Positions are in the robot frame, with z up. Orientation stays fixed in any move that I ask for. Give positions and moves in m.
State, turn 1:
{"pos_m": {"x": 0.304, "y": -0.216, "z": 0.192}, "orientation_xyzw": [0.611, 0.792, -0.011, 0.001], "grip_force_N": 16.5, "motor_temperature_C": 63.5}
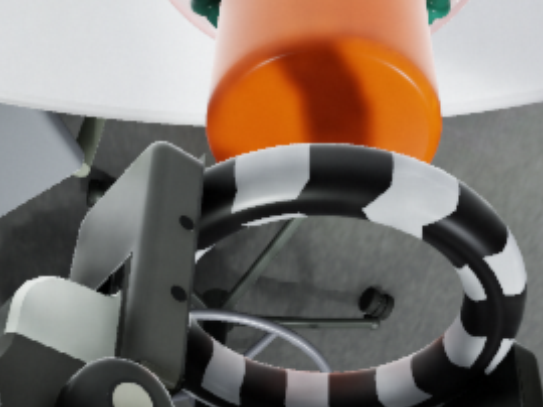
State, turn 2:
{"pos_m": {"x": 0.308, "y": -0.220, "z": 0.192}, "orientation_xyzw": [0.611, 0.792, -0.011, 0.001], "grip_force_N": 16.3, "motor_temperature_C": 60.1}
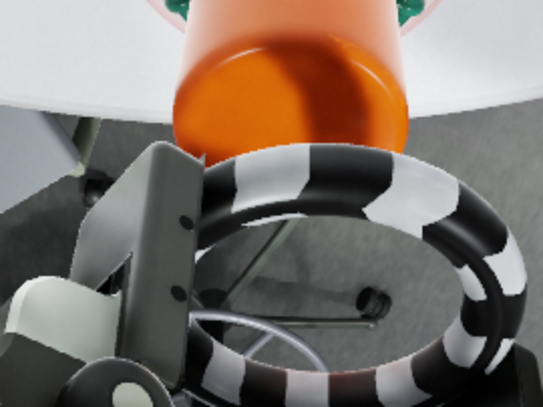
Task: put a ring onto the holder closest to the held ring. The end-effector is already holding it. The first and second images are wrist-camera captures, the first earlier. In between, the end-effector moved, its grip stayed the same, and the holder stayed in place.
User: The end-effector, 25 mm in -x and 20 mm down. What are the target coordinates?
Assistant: {"x": 0.283, "y": -0.220, "z": 0.172}
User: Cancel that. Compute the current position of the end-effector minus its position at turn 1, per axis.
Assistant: {"x": 0.004, "y": -0.004, "z": 0.000}
